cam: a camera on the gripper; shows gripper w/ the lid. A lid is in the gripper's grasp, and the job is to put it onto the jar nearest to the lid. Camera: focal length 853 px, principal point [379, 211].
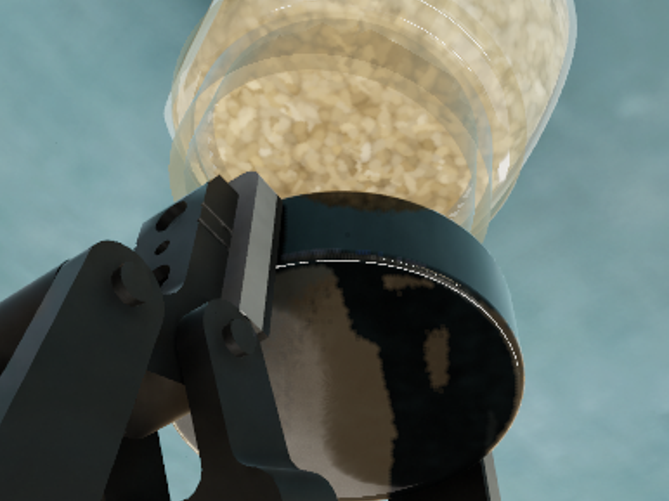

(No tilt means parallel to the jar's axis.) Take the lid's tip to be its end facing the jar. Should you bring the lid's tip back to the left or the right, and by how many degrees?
The right, 7°
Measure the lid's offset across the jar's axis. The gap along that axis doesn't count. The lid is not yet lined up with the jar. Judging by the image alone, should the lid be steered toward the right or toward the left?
Toward the left
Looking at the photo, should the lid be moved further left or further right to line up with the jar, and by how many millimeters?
Further left, 8.8 mm
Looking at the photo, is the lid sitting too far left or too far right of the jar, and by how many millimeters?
Too far right, 8.8 mm
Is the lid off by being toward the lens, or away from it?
Away from the lens, 23.5 mm.
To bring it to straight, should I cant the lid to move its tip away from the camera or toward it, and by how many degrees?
Tip toward the camera, 2°
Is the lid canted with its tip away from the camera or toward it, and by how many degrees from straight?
Tip away from the camera, 2°
